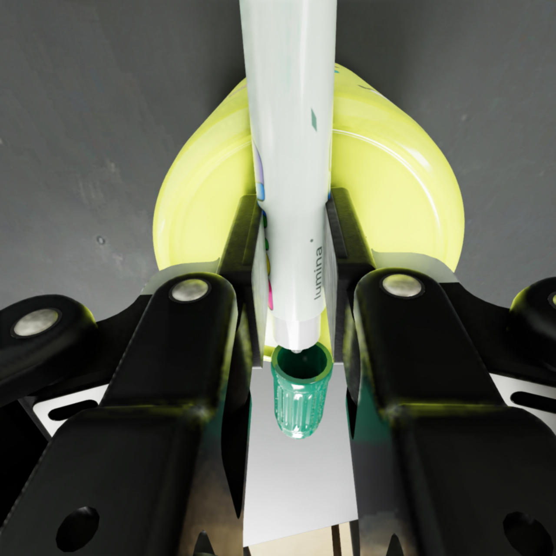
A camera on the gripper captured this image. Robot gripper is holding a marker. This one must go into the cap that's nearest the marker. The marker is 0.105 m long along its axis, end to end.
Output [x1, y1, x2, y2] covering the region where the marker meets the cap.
[180, 180, 410, 410]
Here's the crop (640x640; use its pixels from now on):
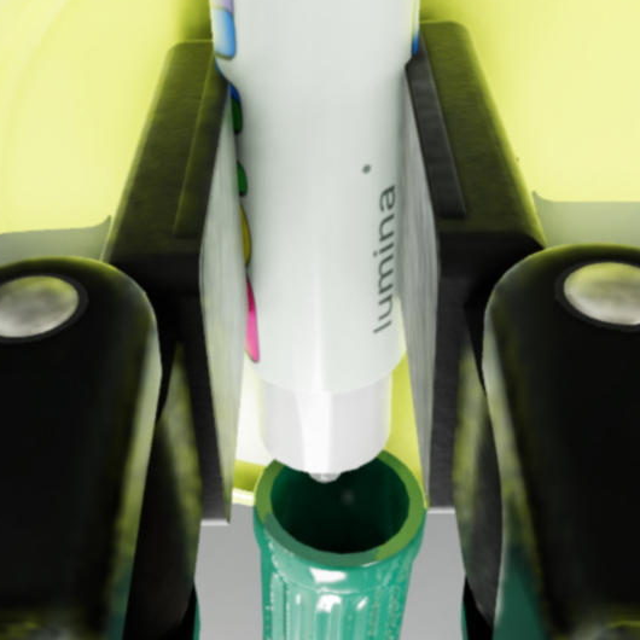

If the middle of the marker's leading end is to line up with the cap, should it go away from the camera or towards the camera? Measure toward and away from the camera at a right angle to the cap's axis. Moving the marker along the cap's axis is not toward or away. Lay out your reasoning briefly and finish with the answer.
Leading end at (325, 476), cap at (339, 498)
Gap along the axis ≈ 1.5 mm
Pushed straight in, it lands at (324, 486)
Its miss has a component of 10.6 px away from the camera
Scale that way ≈ 6.99 px/mm
Offset = 10.6 / 6.99 = 1.5 mm
So: towards

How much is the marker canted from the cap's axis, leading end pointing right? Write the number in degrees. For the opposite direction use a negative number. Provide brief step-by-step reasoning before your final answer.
Leading end at (325, 476)
50 mm back along its center line: (312, 32)
If it were straight, that would be at (349, 32)
The difference has a component of 36.3 px left
At about 12.69 px/mm, that's 36.3 / 12.69 = 2.9 mm
Its tail end leans asin(2.9 / 50) = 3° that way, so its leading end points right
So: 3

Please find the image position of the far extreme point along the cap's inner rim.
(342, 447)

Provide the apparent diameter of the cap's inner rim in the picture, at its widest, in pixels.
139

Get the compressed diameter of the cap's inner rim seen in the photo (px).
104

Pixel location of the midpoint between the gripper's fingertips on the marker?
(319, 138)

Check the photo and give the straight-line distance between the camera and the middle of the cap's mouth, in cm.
11.0 cm

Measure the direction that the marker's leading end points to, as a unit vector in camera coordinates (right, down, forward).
[0.05, 0.82, 0.57]

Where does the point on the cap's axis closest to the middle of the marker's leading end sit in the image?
(340, 488)
